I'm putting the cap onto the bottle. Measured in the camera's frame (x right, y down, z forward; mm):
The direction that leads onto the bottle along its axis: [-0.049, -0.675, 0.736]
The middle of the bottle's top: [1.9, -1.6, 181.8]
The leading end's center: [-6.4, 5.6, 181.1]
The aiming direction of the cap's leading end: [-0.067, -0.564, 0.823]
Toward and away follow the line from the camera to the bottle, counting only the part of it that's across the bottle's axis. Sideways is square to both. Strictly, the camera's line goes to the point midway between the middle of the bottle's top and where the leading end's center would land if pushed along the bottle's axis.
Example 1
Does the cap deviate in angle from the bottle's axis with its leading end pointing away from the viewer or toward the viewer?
away

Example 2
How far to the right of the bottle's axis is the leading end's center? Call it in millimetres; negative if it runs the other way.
-8.7

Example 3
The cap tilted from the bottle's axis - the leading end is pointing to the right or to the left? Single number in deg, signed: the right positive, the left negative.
-1

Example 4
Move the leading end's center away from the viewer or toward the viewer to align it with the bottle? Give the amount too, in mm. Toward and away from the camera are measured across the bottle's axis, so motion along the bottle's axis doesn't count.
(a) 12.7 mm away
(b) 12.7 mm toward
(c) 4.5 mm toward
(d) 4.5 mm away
c
